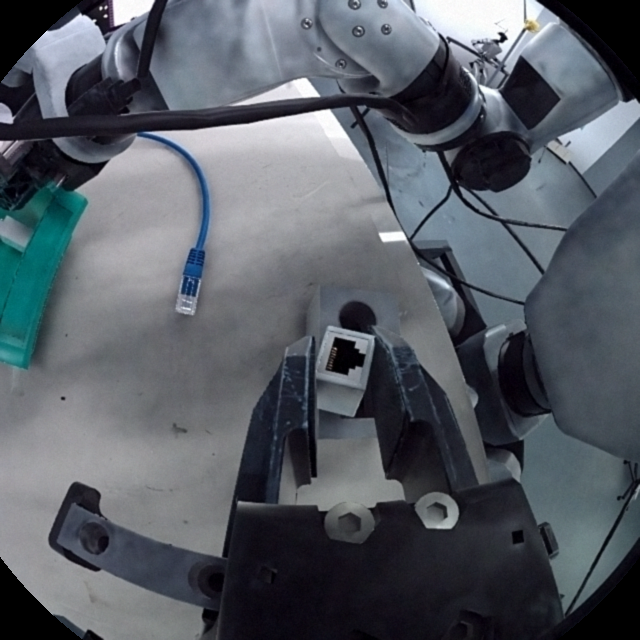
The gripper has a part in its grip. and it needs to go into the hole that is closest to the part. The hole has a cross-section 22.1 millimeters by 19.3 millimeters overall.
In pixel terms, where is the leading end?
[339, 391]
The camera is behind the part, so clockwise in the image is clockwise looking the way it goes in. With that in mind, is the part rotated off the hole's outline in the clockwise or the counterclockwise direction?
It's rotated off in the clockwise direction.
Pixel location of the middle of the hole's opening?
[360, 394]
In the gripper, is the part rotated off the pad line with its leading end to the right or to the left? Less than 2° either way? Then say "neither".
neither
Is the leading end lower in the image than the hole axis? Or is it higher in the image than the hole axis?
higher
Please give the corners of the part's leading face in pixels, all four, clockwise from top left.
[326, 366], [363, 375], [353, 417], [314, 407]
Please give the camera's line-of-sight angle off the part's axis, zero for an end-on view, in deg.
18.7
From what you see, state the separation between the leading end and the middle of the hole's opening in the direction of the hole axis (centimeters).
0.57
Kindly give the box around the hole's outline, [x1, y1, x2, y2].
[339, 369, 380, 418]
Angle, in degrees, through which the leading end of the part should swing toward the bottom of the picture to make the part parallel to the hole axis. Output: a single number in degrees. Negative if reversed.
-15.9
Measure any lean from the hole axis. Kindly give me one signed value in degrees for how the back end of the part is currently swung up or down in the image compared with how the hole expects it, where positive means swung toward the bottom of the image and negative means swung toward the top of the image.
-15.9°
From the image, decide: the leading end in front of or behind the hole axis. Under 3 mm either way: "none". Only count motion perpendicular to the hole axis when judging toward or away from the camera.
in front
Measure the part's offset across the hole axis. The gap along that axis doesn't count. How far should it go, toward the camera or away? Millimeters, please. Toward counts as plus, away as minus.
-10.9 mm
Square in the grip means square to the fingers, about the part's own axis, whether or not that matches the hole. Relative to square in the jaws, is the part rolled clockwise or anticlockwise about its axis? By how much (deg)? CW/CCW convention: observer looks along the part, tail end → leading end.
15.9° clockwise
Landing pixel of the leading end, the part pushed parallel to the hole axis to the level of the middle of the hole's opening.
[336, 392]
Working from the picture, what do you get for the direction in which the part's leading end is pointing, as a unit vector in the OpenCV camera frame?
[0.01, 0.55, 0.84]
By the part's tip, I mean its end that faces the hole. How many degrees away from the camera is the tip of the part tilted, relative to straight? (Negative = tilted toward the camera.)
9.1°
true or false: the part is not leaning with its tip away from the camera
false
